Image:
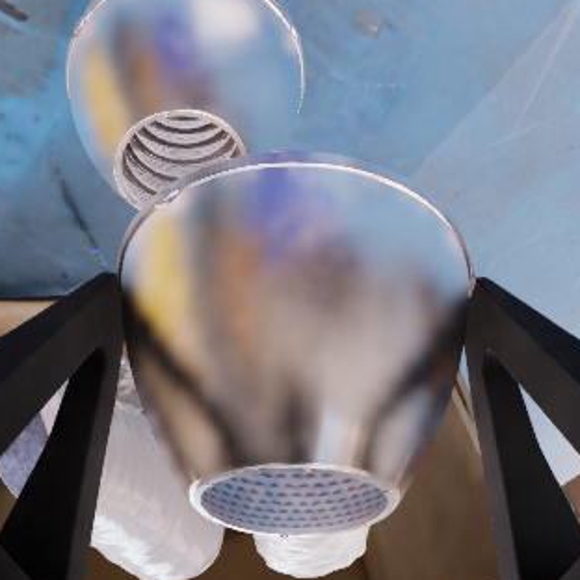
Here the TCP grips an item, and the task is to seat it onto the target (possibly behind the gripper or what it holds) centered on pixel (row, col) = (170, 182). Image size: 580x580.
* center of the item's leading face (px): [294, 296]
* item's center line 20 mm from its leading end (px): [294, 378]
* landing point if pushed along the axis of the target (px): [275, 199]
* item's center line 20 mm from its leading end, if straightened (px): [311, 376]

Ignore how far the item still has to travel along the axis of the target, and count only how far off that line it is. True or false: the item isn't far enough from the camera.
False

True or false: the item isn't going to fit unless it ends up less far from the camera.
True

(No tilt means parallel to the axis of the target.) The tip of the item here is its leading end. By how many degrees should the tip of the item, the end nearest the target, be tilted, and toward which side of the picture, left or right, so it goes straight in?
8.9° to the left

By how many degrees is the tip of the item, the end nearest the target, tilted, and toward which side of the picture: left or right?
8.9° to the right

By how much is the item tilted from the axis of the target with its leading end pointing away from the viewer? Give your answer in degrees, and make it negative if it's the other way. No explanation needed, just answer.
-1.1

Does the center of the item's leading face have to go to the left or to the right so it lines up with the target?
left

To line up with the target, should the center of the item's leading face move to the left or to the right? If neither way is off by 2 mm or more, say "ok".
left
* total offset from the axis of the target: 24.0 mm
